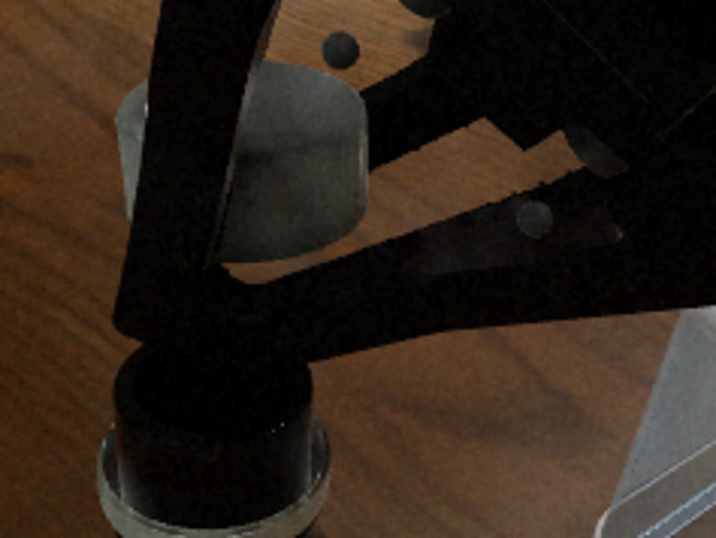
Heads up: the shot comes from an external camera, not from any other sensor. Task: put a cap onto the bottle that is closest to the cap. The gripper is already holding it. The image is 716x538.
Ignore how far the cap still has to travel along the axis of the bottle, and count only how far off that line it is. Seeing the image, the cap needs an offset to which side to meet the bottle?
The left

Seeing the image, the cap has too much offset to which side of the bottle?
The right

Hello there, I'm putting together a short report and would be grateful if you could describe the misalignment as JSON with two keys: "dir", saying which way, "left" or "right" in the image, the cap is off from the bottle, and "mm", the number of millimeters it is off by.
{"dir": "right", "mm": 5}

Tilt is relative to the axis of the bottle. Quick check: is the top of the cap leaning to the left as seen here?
Yes.

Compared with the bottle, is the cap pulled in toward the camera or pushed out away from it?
Pushed out

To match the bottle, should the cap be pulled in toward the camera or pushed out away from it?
Pulled in

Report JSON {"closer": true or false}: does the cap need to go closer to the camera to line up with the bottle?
{"closer": true}

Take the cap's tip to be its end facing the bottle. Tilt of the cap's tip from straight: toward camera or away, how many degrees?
Toward, 2°

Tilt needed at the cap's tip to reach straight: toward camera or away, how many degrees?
Away, 2°
